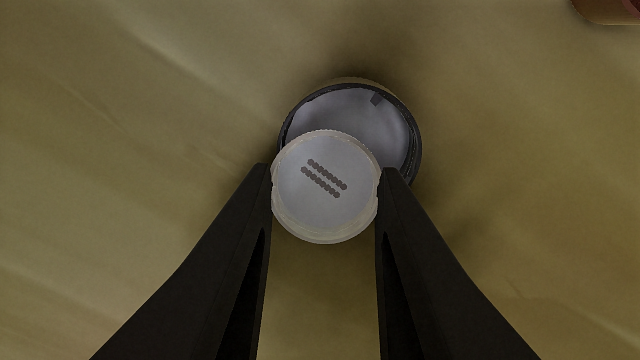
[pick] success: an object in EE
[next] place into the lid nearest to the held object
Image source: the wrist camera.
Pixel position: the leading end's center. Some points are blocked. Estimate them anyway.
(325, 181)
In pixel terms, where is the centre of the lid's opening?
(348, 157)
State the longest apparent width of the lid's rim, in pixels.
139 px
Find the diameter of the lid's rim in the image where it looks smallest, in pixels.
128 px
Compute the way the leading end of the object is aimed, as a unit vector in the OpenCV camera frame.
[0.02, -0.20, 0.98]
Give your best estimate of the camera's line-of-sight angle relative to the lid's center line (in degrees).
22°
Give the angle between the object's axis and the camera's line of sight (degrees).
12°
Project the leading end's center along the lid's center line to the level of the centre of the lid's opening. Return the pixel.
(325, 174)
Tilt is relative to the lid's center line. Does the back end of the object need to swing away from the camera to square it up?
Yes
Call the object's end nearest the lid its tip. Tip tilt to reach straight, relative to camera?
14° toward the camera.
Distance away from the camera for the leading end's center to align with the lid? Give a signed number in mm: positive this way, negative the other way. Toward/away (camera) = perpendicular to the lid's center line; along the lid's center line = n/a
-5.4
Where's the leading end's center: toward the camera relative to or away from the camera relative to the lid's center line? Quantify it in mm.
away, 5.4 mm
